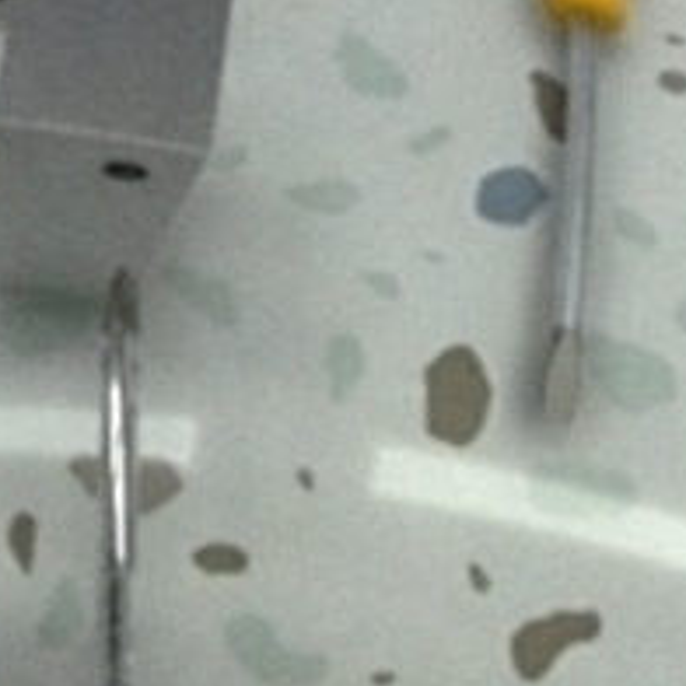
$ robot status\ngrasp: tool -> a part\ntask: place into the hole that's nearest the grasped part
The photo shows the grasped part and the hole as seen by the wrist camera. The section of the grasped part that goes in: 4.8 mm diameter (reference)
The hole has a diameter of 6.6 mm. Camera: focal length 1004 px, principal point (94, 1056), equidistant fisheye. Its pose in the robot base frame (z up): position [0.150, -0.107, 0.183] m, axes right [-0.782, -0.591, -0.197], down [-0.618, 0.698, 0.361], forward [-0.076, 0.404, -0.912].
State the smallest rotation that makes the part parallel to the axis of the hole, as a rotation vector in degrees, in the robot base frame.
[0, 0, -6]
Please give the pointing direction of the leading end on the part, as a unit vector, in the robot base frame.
[0.59, -0.81, -0.01]
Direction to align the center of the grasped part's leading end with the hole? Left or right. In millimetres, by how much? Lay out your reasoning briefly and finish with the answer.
Leading end at (122, 266), hole at (125, 171)
Gap along the axis ≈ 16.9 mm
Pushed straight in, it lands at (138, 159)
Its miss has a component of 11.2 px right
Scale that way ≈ 7.78 px/mm
Offset = 11.2 / 7.78 = 1.4 mm
Answer: left, 1.4 mm
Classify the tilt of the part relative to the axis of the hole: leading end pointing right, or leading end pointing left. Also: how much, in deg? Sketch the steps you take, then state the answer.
Leading end at (122, 266)
50 mm back along its center line: (115, 636)
If it were straight, that would be at (73, 634)
The difference has a component of 41.4 px right
At about 8.09 px/mm, that's 41.4 / 8.09 = 5.1 mm
Its tail end leans asin(5.1 / 50) = 6° that way, so its leading end points left
Answer: left, 6 degrees
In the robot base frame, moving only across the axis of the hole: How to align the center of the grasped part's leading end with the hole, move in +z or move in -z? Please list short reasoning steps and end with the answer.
Move right ≈ -1.4 mm, along [-0.84, -0.49, -0.23]
Move away from the camera ≈ 4.0 mm, along [0.20, 0.11, -0.97]
z: -1.4 × -0.23 + 4.0 × -0.97 = -3.6 mm
Answer: -z
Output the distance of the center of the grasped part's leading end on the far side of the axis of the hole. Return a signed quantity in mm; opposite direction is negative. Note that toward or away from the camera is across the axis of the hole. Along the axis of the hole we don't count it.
-4.0
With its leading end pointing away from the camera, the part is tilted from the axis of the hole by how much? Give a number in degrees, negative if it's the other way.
2
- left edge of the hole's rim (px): (100, 168)
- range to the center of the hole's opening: 14.9 cm
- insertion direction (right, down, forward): [0.12, -0.91, -0.39]
